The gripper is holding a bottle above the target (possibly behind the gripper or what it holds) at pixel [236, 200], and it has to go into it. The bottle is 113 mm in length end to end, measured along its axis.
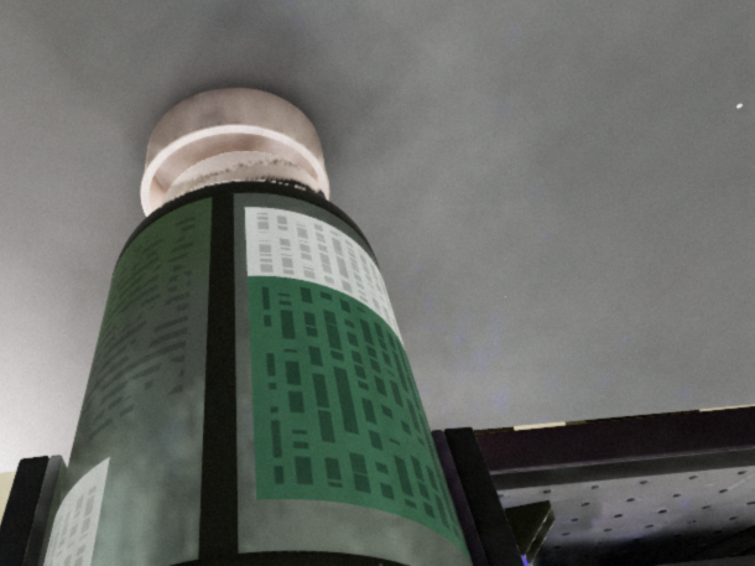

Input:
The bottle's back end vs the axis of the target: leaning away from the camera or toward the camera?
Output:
toward

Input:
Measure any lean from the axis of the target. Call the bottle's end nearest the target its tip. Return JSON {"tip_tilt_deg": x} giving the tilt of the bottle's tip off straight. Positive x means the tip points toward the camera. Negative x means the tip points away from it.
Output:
{"tip_tilt_deg": -12}

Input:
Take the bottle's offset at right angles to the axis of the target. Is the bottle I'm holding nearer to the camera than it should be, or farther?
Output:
It's farther than it should be.

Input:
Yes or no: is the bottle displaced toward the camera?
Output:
No

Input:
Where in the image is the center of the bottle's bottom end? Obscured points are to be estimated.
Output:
[245, 226]

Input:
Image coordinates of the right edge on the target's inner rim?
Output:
[322, 198]

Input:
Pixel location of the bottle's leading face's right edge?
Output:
[330, 224]

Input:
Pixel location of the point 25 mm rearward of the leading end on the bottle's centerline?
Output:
[247, 285]

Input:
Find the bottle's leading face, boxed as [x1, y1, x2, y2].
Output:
[158, 151, 330, 291]

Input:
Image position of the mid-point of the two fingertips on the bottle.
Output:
[254, 450]

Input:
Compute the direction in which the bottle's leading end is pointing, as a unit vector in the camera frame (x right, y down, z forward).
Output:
[-0.07, -0.55, 0.83]

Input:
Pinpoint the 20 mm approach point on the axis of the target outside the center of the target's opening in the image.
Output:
[237, 253]

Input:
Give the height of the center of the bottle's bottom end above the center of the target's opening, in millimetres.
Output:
8.4 mm

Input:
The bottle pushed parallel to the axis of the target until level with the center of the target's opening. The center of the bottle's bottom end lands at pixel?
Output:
[244, 205]
